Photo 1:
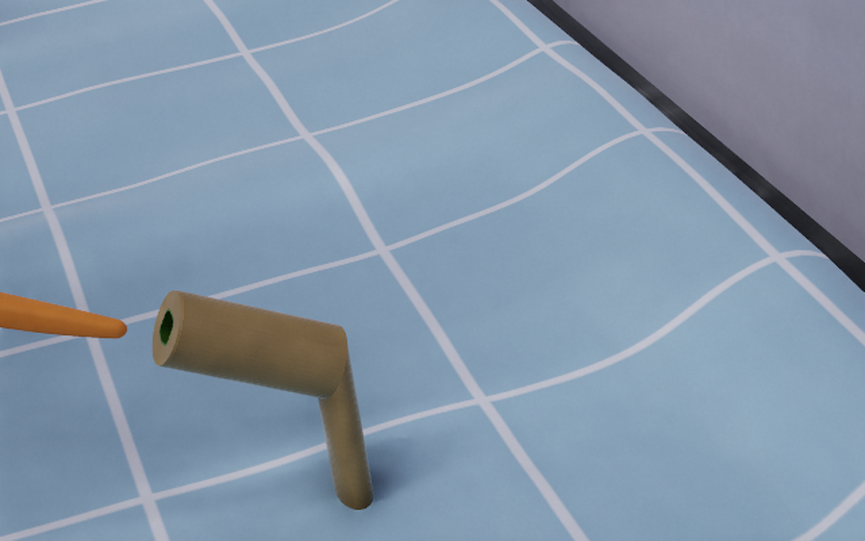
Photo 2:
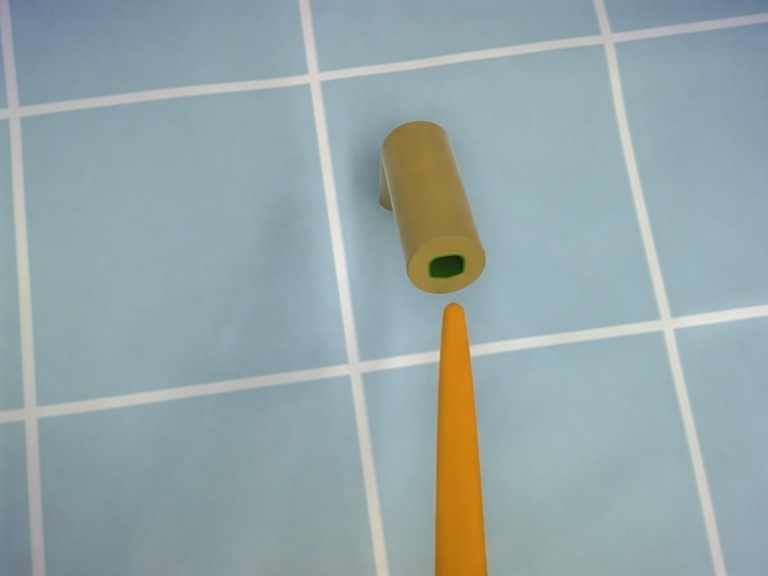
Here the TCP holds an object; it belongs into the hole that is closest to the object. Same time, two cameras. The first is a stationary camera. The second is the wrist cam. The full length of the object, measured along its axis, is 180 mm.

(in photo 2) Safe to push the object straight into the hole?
No. Swing the object's tail end 11° right and 4° to the near side, pivoting on its leading end. Move the object 0.6 mm right and 2.5 mm to the near side. Then push it straight in.
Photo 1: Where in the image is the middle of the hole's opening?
[166, 327]
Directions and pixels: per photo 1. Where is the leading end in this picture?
[127, 331]
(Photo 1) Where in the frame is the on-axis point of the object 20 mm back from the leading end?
[29, 313]
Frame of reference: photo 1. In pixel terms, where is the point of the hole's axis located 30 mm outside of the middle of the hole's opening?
[25, 298]
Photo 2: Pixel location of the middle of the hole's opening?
[446, 267]
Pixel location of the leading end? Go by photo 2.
[453, 304]
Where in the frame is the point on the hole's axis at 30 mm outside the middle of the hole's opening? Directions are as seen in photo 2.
[478, 388]
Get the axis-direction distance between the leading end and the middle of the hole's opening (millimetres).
7.7 mm
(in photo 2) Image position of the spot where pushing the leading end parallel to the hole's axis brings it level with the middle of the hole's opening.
[446, 275]
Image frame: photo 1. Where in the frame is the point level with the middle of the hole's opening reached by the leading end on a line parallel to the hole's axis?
[162, 338]
